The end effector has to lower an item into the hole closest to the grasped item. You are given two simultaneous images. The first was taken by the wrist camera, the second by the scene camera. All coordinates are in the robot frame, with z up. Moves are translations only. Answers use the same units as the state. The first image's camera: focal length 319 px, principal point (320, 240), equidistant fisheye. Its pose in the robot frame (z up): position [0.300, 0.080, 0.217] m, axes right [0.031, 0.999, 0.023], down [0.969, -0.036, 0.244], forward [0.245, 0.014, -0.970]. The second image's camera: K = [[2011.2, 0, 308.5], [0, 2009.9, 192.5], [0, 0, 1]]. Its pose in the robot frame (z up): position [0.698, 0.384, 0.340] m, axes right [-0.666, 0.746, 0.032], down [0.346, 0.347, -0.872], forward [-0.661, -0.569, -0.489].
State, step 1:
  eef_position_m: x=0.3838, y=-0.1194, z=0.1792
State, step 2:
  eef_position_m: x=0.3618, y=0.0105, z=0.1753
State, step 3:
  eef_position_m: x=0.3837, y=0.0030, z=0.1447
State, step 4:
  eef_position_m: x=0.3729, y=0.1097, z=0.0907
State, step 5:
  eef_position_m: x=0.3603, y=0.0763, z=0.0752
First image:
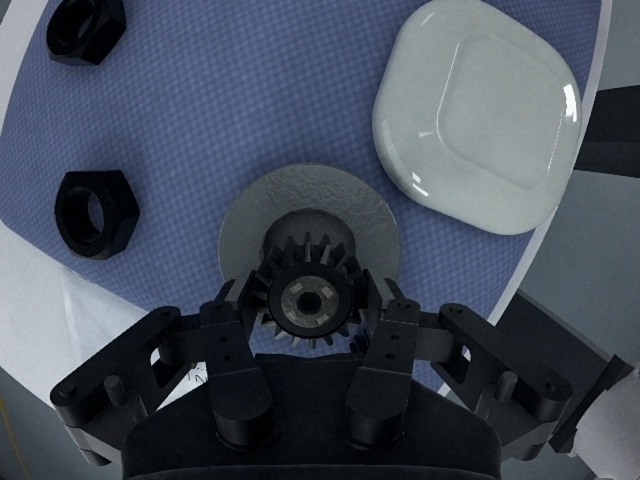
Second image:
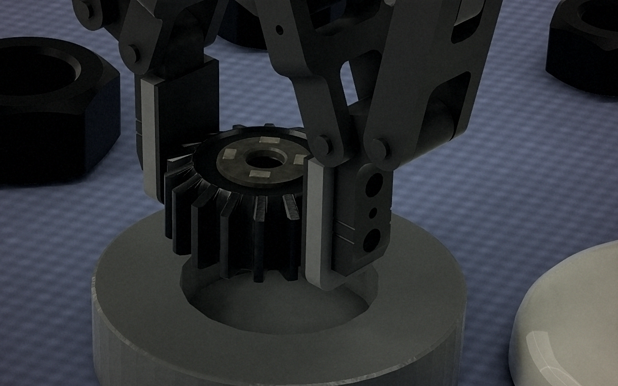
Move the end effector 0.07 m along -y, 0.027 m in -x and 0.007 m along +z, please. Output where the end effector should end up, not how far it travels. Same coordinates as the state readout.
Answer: x=0.3333, y=0.0063, z=0.0822
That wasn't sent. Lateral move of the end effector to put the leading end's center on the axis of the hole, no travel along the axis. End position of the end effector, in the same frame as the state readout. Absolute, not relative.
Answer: x=0.3530, y=0.0760, z=0.0752
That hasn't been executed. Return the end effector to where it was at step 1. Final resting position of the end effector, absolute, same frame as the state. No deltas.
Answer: x=0.3838, y=-0.1194, z=0.1792
